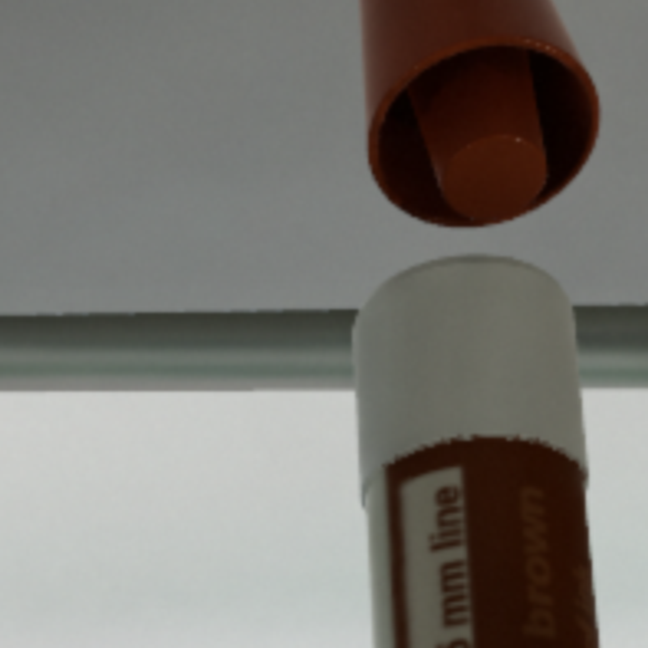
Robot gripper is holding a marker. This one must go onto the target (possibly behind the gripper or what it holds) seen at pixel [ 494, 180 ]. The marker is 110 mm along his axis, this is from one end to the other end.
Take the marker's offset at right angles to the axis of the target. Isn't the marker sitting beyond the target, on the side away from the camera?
Yes

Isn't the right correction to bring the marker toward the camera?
Yes

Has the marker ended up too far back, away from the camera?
Yes

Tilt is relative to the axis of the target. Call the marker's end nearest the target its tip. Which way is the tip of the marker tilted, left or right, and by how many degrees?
Right, 7.4 degrees

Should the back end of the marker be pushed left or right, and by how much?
Right, 7.4°

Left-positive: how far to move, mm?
-5.1 mm

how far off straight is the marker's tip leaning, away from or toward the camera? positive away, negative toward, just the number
-12.9°

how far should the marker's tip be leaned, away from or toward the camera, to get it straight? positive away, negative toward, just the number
+12.9°
